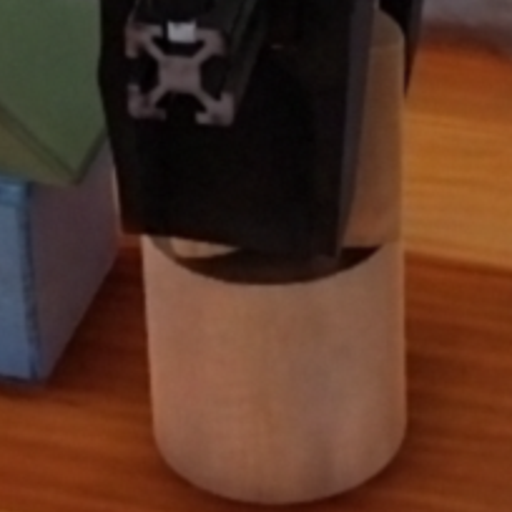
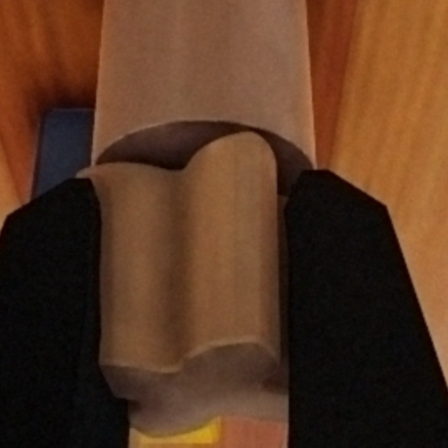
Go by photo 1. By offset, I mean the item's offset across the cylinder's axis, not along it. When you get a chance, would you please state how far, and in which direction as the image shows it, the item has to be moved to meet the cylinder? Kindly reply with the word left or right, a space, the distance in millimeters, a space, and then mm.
left 1 mm
